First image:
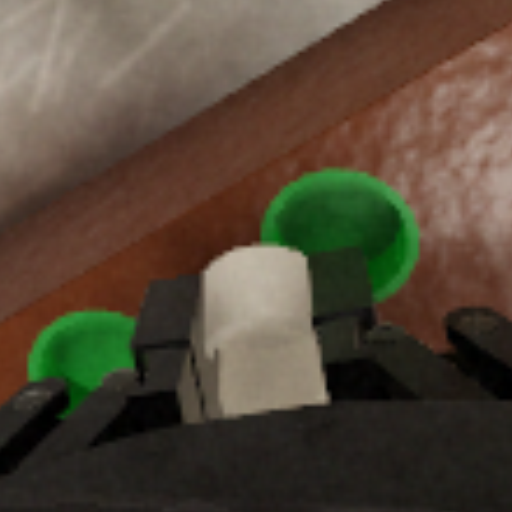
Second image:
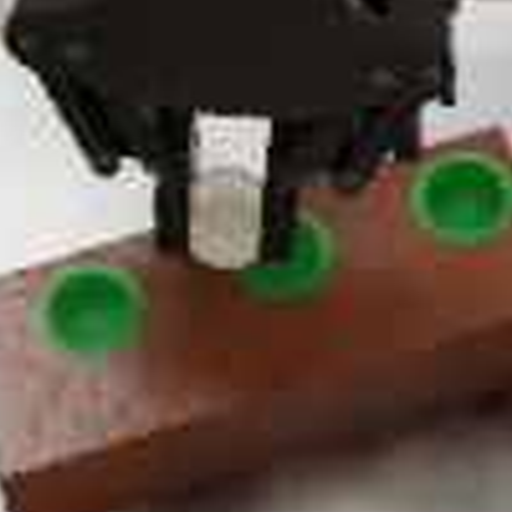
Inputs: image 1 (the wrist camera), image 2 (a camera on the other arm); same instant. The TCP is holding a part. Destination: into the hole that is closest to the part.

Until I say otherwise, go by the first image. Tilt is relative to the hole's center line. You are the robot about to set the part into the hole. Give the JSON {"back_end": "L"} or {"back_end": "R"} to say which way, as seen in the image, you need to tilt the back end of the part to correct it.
{"back_end": "L"}
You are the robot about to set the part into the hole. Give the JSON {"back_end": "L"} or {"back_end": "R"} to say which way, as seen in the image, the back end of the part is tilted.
{"back_end": "R"}
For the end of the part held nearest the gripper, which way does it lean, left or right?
right
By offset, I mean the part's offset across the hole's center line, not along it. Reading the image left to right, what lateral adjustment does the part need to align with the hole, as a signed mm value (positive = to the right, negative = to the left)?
+11 mm
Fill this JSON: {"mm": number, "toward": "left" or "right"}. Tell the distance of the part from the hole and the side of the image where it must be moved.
{"mm": 11, "toward": "right"}
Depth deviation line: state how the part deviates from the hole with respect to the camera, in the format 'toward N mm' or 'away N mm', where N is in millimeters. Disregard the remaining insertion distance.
away 2 mm
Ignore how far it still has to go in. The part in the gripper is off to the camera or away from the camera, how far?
Away from the camera, 2 mm.
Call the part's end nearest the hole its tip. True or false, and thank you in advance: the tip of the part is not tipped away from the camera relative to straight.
True
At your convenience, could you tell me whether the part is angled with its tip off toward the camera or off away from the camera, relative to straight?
Toward
